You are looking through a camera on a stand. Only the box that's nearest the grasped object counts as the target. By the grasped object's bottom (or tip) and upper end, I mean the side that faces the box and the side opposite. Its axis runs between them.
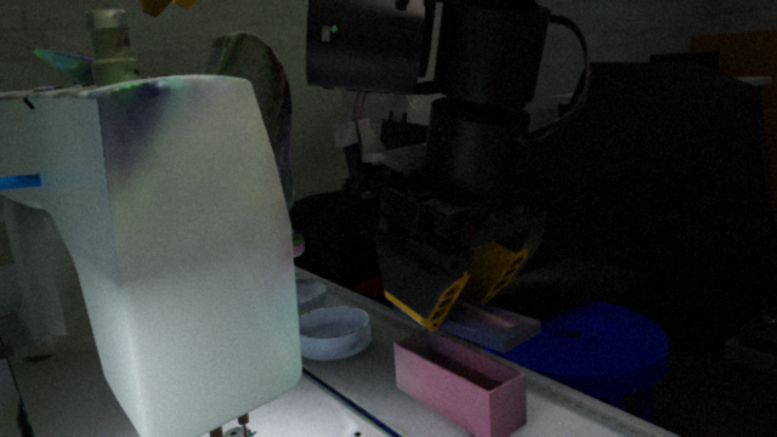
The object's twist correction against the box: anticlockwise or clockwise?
The twist correction is clockwise.
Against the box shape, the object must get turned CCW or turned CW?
CW
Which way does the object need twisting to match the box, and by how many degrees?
Clockwise, 4°
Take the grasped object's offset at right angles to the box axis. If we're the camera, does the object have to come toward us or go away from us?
toward us
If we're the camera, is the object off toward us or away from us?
away from us
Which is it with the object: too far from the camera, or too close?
Too far from the camera, 2.9 mm.
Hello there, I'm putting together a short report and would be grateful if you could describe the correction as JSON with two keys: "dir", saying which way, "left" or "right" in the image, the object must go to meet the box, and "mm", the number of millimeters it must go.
{"dir": "left", "mm": 6.3}
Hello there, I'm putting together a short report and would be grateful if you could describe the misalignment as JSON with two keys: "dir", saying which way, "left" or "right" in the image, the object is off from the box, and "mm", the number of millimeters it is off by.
{"dir": "right", "mm": 6.3}
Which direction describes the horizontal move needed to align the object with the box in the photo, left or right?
Left
